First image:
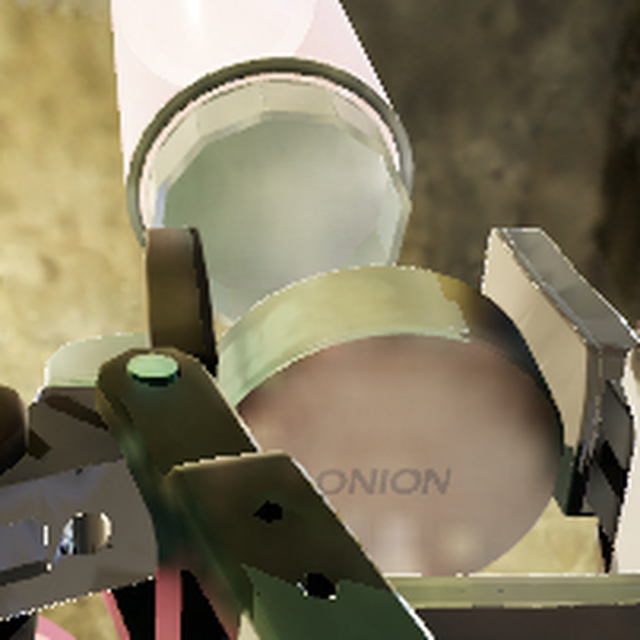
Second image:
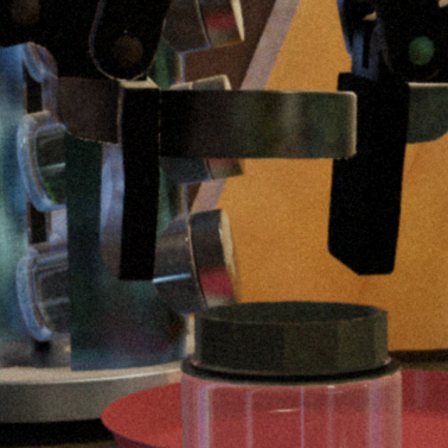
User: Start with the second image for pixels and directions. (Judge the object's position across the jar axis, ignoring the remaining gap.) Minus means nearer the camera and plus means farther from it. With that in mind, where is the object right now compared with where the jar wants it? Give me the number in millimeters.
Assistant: +6.2 mm
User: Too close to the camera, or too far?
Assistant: Too far.
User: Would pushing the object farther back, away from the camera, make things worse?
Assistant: Yes
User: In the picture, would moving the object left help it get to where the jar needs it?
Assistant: No
